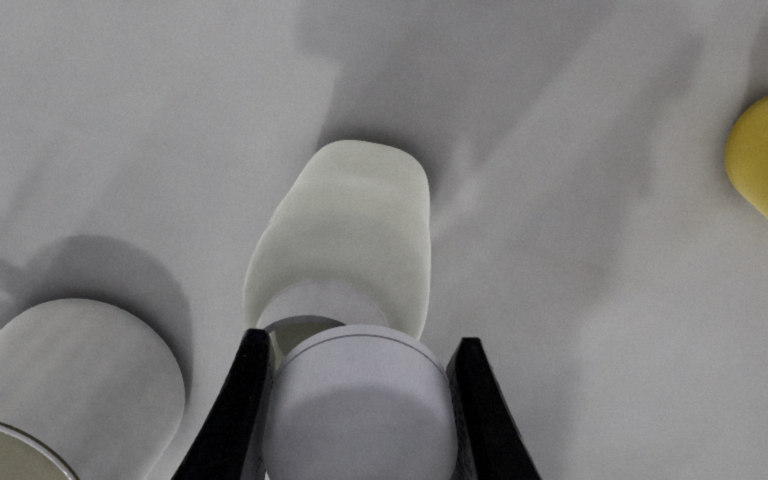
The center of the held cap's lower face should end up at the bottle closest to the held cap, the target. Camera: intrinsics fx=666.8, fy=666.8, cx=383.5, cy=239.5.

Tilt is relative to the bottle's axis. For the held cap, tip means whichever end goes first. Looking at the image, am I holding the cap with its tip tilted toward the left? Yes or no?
Yes

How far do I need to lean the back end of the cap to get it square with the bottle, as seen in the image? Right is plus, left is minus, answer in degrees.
-6°

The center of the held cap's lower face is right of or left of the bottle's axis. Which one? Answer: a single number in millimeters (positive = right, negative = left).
11.4

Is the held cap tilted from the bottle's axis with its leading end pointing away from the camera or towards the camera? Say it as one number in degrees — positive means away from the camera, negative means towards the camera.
-5

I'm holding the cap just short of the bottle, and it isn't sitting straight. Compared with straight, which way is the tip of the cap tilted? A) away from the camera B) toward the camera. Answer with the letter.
B

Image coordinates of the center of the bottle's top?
(312, 381)

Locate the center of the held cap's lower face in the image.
(361, 399)

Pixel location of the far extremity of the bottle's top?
(299, 441)

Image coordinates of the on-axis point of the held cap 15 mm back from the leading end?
(360, 449)

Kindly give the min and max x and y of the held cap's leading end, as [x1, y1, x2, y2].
[271, 324, 450, 466]

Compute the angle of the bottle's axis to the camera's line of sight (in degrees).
33°

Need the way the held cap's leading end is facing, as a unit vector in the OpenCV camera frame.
[-0.03, -0.44, 0.90]

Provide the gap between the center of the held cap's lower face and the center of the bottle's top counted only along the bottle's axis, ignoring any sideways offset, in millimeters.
6.0 mm

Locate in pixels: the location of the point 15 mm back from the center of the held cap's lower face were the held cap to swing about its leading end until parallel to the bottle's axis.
(354, 443)

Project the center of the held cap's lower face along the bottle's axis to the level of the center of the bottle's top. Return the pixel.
(363, 384)

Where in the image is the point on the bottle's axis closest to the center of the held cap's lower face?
(307, 396)
